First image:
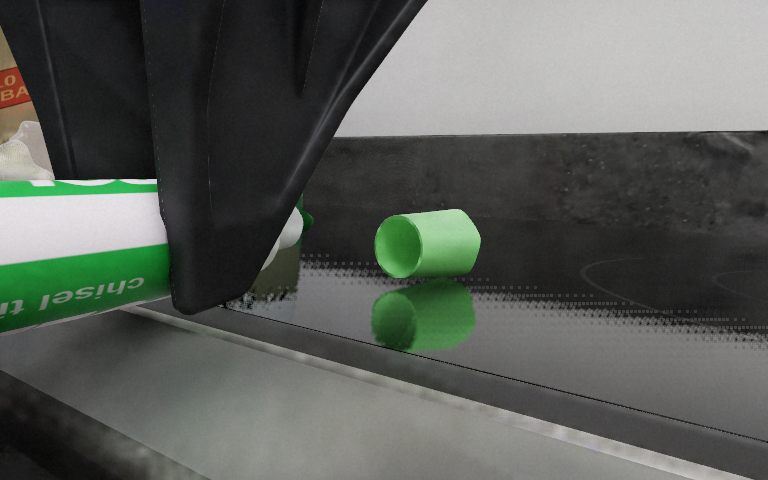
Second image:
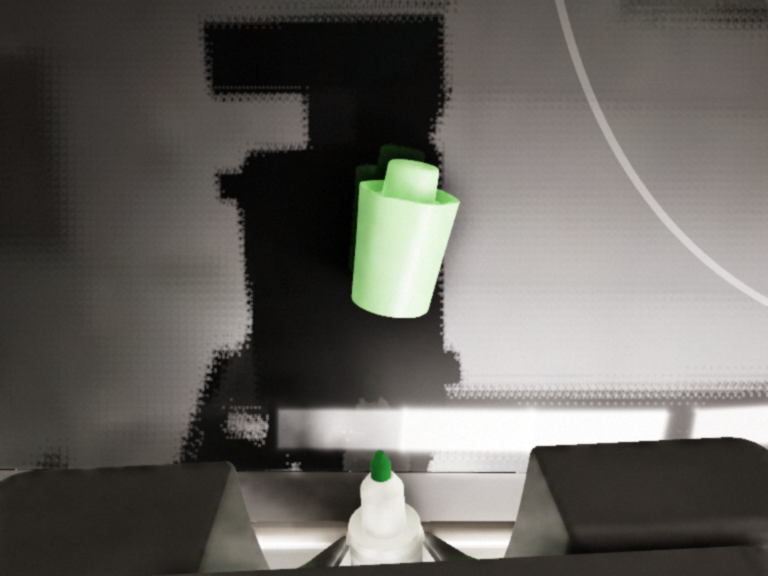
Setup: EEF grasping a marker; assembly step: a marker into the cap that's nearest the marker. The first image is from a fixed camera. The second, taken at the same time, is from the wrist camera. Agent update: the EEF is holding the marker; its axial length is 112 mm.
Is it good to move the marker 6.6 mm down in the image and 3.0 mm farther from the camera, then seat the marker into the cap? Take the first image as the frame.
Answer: No. Tilt the marker's rear end 4° up in the image and 12° farther from the camera, pivoting on its leading end. Then make that move, and push it straight in.
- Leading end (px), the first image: [311, 220]
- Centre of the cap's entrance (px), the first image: [397, 246]
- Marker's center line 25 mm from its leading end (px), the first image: [220, 231]
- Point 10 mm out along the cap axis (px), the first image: [370, 248]
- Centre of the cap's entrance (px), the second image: [390, 302]
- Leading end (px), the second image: [379, 452]
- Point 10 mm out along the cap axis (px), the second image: [382, 347]
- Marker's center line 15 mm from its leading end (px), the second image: [383, 508]
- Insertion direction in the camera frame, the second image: [0.16, -0.93, -0.33]
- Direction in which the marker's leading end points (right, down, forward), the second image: [-0.05, -0.92, -0.39]
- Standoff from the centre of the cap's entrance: 30.6 mm
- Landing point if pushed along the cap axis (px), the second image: [404, 317]
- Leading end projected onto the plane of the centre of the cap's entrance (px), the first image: [406, 219]
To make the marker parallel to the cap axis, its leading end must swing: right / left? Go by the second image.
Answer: Right
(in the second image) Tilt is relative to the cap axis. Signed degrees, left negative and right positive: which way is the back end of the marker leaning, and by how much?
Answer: +12°
